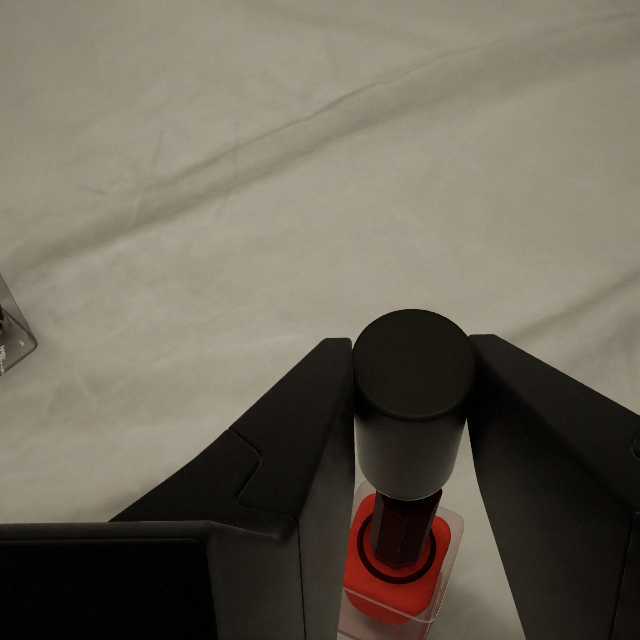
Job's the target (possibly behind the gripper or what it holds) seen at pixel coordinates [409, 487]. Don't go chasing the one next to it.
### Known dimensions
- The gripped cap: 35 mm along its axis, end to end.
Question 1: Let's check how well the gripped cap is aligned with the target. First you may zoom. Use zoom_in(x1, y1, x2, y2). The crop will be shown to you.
zoom_in(290, 280, 600, 590)
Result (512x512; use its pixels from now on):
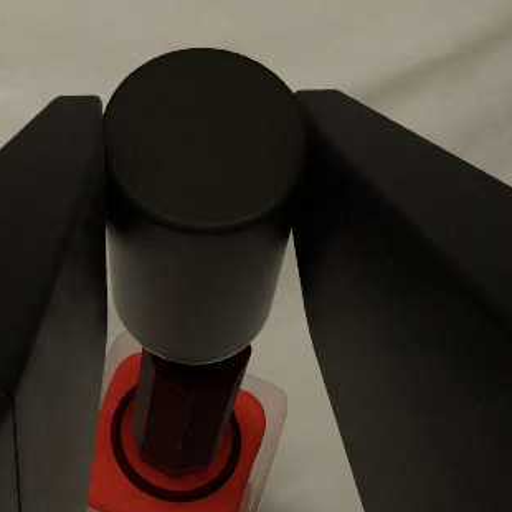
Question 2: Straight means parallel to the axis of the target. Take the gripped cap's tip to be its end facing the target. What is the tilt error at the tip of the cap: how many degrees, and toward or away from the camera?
7° away from the camera
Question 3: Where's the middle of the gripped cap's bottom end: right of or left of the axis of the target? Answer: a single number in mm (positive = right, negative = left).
-2
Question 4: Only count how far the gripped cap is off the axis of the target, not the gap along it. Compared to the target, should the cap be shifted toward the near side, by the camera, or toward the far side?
Toward the far side, 3 mm.
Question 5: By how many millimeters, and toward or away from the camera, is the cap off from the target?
3 mm toward the camera.
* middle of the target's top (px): [197, 342]
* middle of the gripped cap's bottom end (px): [191, 285]
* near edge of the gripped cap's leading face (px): [174, 362]
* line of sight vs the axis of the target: 25°
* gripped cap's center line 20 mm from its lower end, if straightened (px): [212, 187]
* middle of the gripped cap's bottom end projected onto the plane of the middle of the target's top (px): [176, 361]
